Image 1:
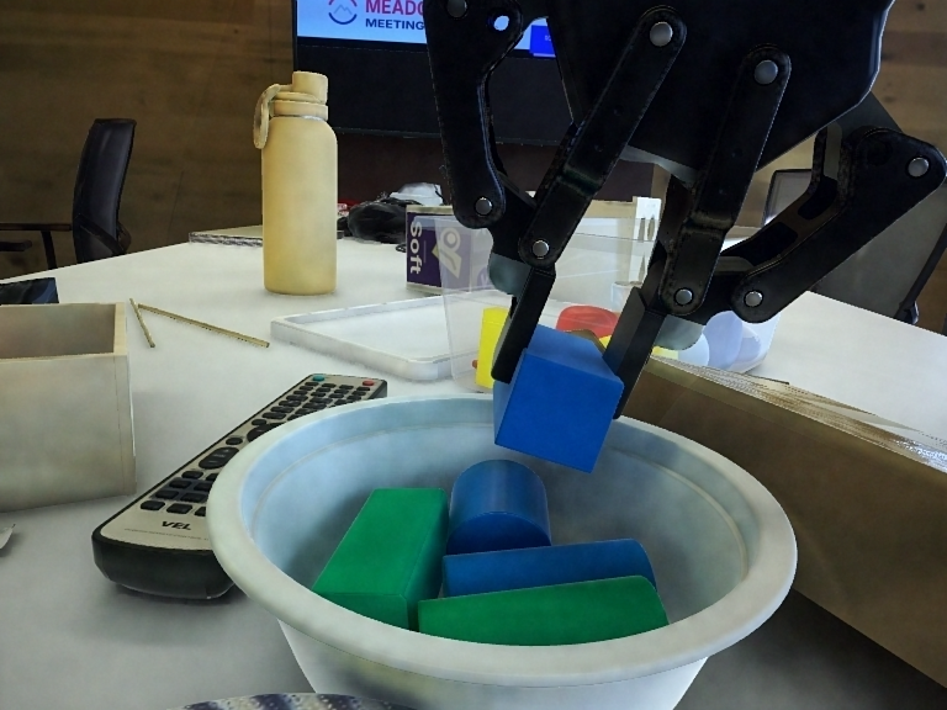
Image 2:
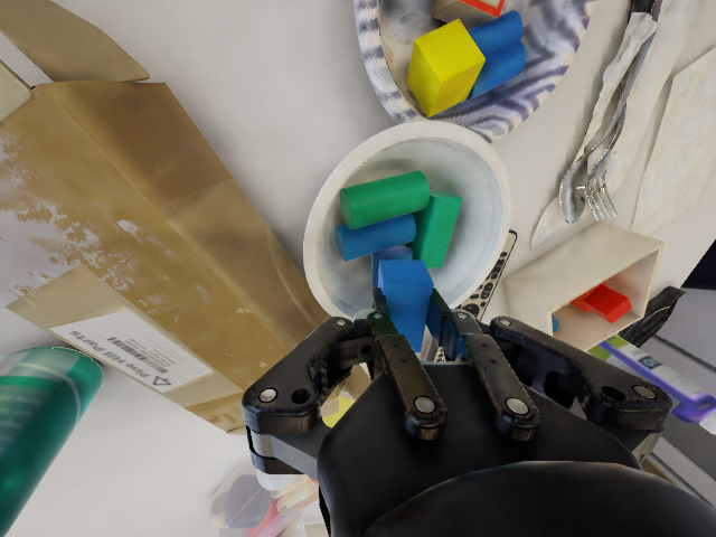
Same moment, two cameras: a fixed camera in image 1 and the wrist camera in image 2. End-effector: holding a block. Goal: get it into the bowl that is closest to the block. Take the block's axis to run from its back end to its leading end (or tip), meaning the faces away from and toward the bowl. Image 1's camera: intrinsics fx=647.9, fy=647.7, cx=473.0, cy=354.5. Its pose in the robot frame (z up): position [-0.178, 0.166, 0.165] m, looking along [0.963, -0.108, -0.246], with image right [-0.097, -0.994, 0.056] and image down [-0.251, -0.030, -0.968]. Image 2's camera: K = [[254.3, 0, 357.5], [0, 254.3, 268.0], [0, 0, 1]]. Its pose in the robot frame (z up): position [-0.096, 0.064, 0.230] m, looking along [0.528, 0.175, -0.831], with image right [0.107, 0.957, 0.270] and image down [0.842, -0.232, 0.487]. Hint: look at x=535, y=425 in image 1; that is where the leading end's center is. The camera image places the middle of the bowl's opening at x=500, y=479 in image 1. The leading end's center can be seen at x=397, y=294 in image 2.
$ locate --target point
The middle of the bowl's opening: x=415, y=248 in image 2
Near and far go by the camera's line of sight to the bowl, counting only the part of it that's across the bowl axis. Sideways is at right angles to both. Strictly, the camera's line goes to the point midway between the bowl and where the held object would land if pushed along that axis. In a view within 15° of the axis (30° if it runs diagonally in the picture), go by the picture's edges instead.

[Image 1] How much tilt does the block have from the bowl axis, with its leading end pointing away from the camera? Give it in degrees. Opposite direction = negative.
-2
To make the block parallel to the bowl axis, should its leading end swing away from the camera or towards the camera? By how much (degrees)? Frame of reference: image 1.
Away, 2°
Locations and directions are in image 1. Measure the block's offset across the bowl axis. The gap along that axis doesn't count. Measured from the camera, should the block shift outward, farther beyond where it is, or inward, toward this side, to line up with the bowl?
Inward
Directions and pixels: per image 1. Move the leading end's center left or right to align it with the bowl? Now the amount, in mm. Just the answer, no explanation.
Left, 9.4 mm
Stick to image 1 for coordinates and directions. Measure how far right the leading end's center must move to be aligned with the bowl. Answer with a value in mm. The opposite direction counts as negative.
-9.4
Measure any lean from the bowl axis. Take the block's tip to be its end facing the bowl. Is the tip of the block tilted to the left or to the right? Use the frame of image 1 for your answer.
The tip is tilted to the left.
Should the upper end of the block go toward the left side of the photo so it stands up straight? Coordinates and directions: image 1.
Yes
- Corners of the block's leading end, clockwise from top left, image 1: x=492, y=387, x=566, y=410, x=591, y=475, x=493, y=445
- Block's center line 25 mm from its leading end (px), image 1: x=559, y=357
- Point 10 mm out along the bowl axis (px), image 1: x=502, y=446
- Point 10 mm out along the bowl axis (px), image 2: x=421, y=254
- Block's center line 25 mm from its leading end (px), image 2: x=402, y=317
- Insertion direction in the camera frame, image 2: [-0.27, -0.49, 0.83]
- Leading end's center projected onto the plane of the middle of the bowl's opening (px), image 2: x=395, y=291
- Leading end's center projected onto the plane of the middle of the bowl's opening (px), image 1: x=534, y=436
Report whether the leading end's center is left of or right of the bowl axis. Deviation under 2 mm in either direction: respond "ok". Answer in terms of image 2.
Left
